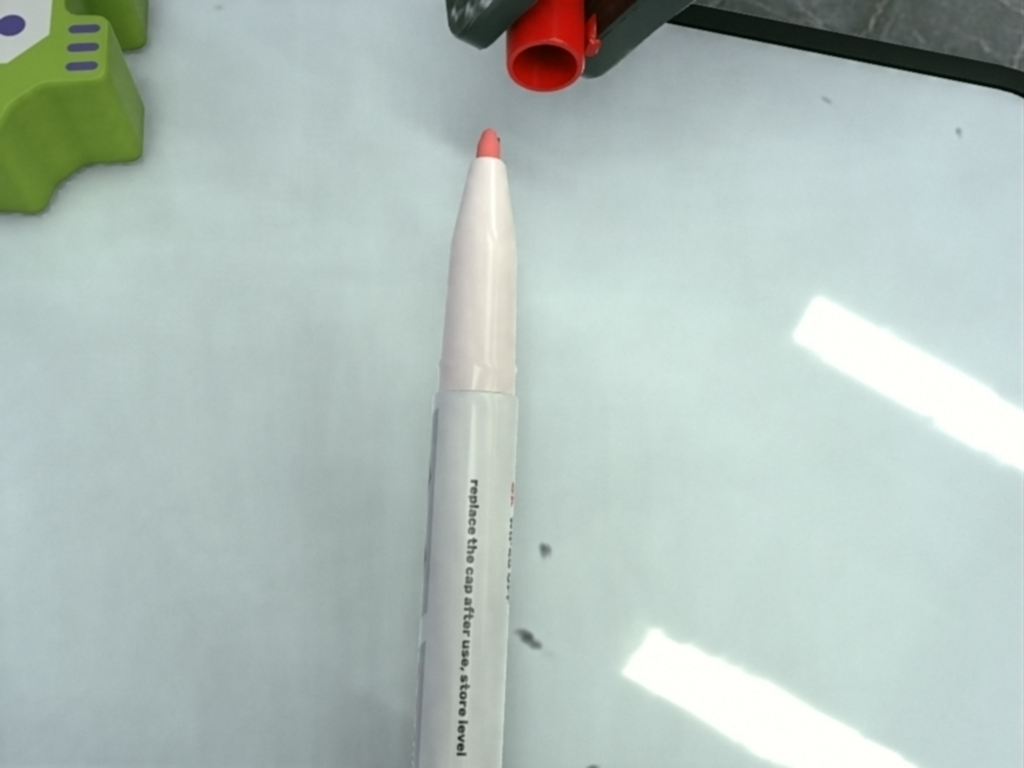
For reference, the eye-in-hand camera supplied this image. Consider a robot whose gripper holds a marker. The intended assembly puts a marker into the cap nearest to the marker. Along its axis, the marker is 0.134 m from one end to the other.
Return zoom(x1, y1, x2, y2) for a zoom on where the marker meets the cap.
zoom(260, 0, 750, 490)
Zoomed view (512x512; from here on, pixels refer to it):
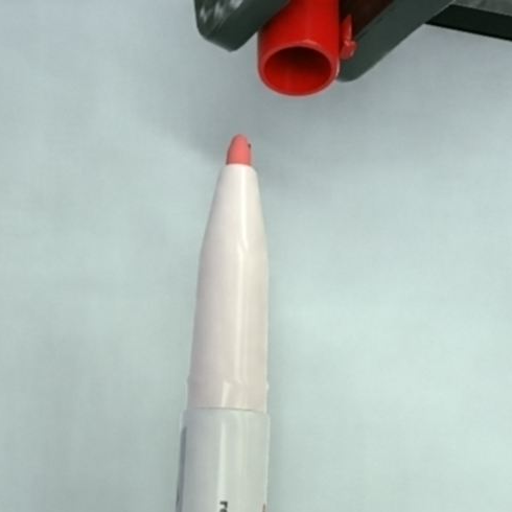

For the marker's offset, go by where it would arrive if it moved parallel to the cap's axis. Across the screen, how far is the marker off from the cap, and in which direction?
6.9 mm to the left

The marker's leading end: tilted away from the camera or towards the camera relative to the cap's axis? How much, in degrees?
Towards, 16 degrees

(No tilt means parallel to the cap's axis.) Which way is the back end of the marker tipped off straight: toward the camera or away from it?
The back end is tipped away from the camera.

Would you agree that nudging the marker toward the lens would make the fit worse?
Yes

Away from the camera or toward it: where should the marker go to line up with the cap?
Away from it

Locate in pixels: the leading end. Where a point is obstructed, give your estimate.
(240, 135)

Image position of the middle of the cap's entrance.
(297, 70)

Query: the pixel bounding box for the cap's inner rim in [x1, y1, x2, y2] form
[263, 46, 331, 93]

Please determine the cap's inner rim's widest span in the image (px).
69 px

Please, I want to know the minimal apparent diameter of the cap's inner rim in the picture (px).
47 px

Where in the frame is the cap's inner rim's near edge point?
(298, 46)

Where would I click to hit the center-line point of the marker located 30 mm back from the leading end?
(227, 389)

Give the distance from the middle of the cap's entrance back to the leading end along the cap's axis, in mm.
15.3 mm

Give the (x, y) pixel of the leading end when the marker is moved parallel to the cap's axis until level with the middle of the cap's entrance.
(243, 32)
